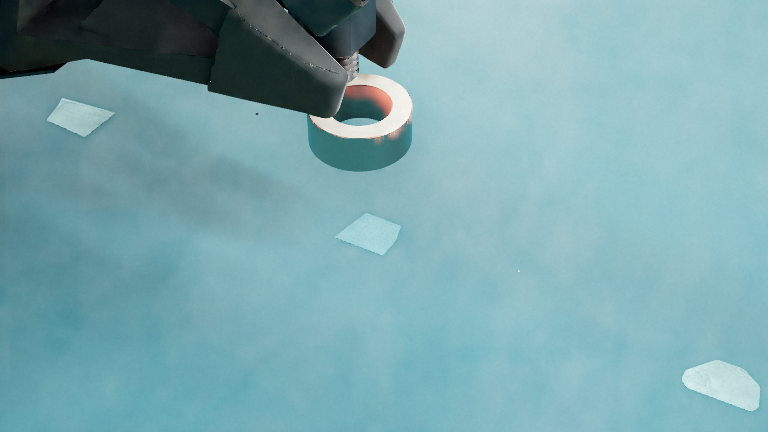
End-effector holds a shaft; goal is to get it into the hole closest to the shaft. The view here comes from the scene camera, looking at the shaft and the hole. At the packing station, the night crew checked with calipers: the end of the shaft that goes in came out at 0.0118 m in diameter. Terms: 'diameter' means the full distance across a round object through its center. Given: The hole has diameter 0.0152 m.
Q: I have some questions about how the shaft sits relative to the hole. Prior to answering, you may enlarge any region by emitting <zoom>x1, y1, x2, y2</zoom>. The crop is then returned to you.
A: <zoom>280, 0, 450, 170</zoom>
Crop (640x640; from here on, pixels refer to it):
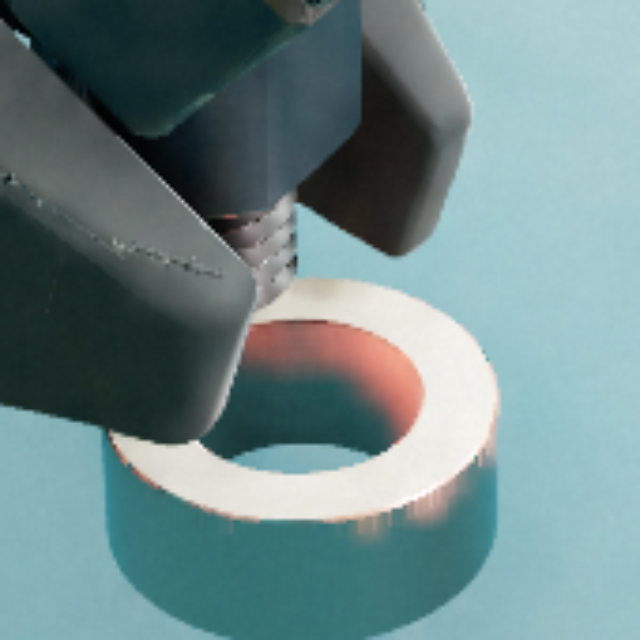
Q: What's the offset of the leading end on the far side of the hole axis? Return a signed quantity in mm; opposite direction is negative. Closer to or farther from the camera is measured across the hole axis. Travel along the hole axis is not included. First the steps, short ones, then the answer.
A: Leading end at [208, 280], hole at [299, 395]
Gap along the axis ≈ 5.3 mm
Pushed straight in, it lands at [211, 346]
Its miss has a component of 51.5 px to the far side
Scale that way ≈ 9.75 px/mm
Offset = 51.5 / 9.75 = 5.3 mm
Final answer: 5.3
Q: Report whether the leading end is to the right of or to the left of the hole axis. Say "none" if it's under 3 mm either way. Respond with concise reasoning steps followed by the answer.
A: Leading end at [208, 280], hole at [299, 395]
Gap along the axis ≈ 5.3 mm
Pushed straight in, it lands at [211, 346]
Its miss has a component of 85.9 px left
Scale that way ≈ 15.89 px/mm
Offset = 85.9 / 15.89 = 5.4 mm
Final answer: left
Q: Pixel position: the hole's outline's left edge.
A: [175, 399]
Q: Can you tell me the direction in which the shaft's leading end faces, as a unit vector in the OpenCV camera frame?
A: [0.00, 0.74, 0.67]
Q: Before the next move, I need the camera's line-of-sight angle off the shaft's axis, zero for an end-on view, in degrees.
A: 53
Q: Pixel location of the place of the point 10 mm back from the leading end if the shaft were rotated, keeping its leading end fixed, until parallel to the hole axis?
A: [203, 149]
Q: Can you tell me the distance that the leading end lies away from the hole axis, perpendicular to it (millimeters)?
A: 7.6
